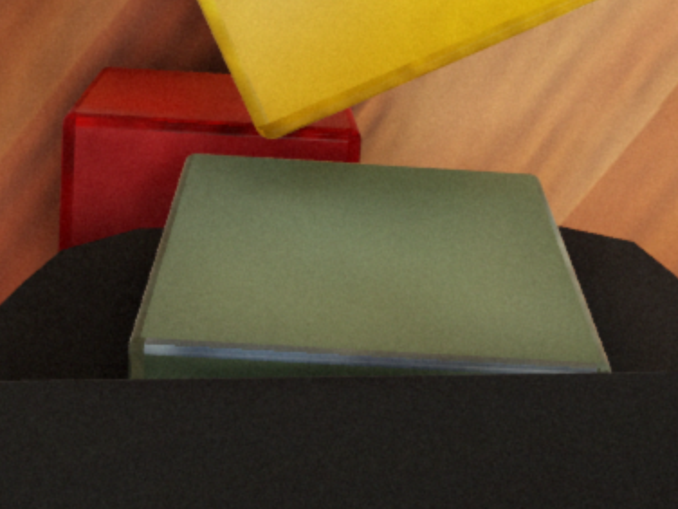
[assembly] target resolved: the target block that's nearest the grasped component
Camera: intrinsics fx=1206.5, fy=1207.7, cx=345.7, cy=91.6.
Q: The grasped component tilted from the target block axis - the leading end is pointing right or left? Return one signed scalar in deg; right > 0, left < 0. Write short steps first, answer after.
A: Leading end at (352, 315)
10 mm back along its center line: (353, 383)
If it were straight, that would be at (361, 362)
The difference has a component of 8.3 px left
At about 12.78 px/mm, that's 8.3 / 12.78 = 0.6 mm
Its tail end leans asin(0.6 / 10) = 3° that way, so its leading end points right
Answer: 3
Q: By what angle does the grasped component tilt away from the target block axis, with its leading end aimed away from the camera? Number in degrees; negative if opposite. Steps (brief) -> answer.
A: If it were straight, the grasped component would be seen about 21° from end-on
It's seen about 31° from end-on
Its tail end leans 31 - 21 = 10° farther from the camera, so its leading end points closer to the camera
Answer: -10
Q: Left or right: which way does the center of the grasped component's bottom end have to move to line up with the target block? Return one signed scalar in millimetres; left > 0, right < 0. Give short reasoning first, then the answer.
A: Leading end at (352, 315), target block at (205, 263)
Gap along the axis ≈ 19.8 mm
Pushed straight on, it lands at (338, 244)
Its miss has a component of 133.1 px right
Scale that way ≈ 9.84 px/mm
Offset = 133.1 / 9.84 = 13.5 mm
Answer: 13.5
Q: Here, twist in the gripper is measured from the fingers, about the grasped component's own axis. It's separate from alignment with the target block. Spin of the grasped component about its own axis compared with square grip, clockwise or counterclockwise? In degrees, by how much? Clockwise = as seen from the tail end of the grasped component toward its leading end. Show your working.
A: Across its leading end, its midline runs from (182, 305) to (520, 324)
Square in the fingers, that would run from (182, 316) to (521, 313)
So it's rolled about 4° clockwise
Answer: Clockwise, 4°
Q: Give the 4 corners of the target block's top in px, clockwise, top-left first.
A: (60, 112), (363, 130), (342, 404), (51, 392)
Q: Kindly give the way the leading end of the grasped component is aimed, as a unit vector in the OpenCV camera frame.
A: [0.00, -0.36, 0.93]
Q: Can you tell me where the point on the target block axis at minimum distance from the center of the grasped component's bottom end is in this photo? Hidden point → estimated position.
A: (194, 338)
